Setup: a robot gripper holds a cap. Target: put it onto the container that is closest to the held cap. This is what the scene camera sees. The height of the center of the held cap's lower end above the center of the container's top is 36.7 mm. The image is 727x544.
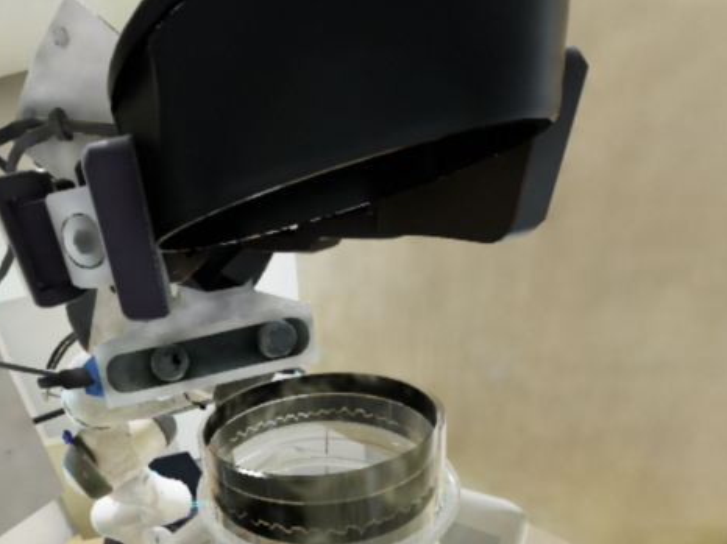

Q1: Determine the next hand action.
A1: Tilt the cap's upper end 3° right and 5° towards the camera, pivoting on its bottom. Move the cap 4 mm left and 3 mm away from the camera. Then push it straight on.
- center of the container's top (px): (309, 412)
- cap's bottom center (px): (319, 204)
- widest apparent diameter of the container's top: 251 px
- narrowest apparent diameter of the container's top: 108 px
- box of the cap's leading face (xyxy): [148, 115, 558, 253]
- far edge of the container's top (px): (309, 372)
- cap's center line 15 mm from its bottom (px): (305, 82)
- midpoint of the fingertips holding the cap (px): (354, 196)
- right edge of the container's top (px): (442, 400)
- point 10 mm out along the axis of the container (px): (306, 367)
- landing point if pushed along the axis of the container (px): (331, 416)
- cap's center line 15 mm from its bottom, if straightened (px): (312, 77)
